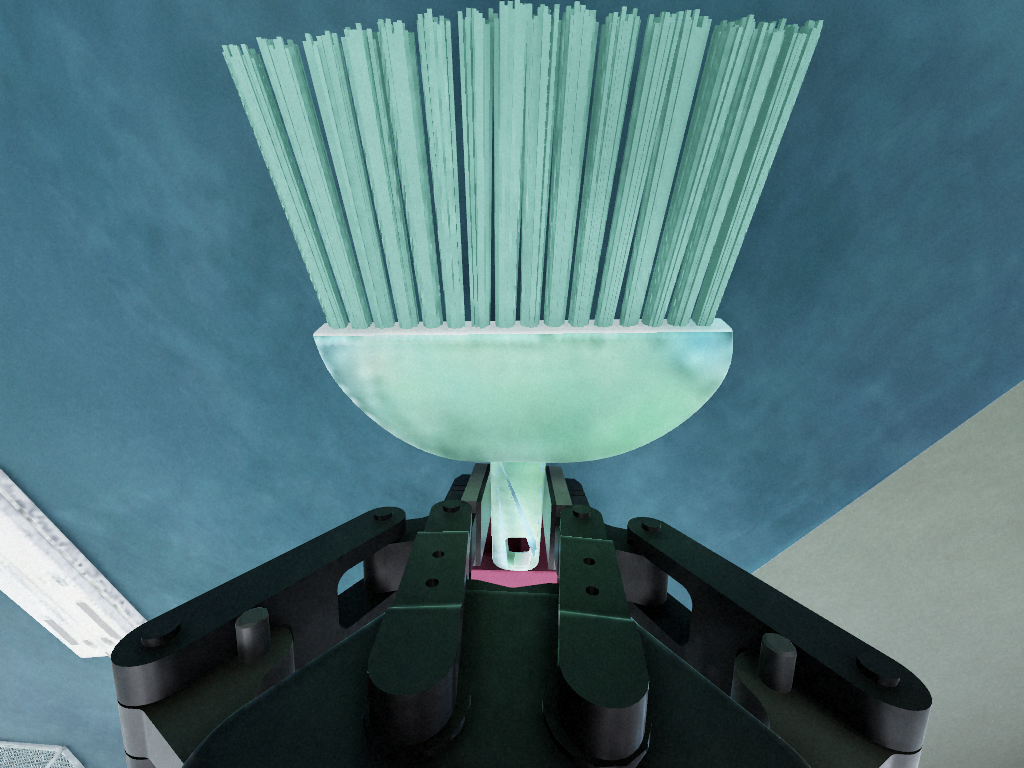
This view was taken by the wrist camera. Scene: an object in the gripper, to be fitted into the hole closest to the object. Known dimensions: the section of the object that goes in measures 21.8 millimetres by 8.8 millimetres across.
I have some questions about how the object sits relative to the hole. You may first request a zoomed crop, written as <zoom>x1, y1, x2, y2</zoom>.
<zoom>370, 400, 610, 640</zoom>
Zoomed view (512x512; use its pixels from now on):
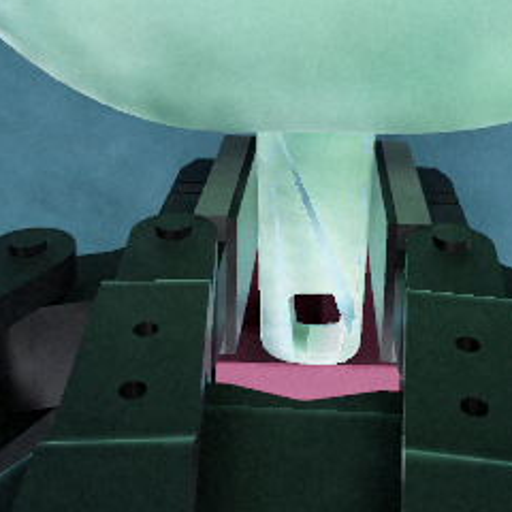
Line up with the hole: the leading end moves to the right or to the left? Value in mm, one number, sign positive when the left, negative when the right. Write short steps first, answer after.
Leading end at (311, 348), hole at (267, 308)
Gap along the axis ≈ 1.0 mm
Pushed straight in, it lands at (311, 351)
Its miss has a component of 44.8 px to the right
Scale that way ≈ 4.24 px/mm
Offset = 44.8 / 4.24 = 10.6 mm
Answer: 10.6
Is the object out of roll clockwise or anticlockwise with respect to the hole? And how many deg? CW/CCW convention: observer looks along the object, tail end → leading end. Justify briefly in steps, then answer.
Across its leading end, its midline runs from (281, 347) to (342, 349)
Matched to the hole, that would run from (281, 348) to (342, 349)
So it's rolled about 1° clockwise
Answer: 1° clockwise
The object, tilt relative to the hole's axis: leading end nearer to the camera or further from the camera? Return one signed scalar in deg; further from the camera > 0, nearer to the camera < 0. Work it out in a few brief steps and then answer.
Leading end at (311, 348)
50 mm back along its center line: (316, 202)
If it were straight, that would be at (318, 176)
The difference has a component of 23.5 px nearer to the camera
At about 3.48 px/mm, that's 23.5 / 3.48 = 6.8 mm
Its tail end leans asin(6.8 / 50) = 8° that way, so its leading end points further from the camera
Answer: 8
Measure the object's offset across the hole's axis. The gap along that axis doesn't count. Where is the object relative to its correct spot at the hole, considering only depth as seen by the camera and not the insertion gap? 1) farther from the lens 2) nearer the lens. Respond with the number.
2
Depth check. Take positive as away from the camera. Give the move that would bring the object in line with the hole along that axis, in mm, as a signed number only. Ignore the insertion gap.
+11.9
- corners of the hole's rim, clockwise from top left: (215, 284), (322, 286), (323, 333), (209, 330)
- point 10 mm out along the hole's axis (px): (267, 278)
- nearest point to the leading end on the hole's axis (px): (267, 305)
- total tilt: 8°
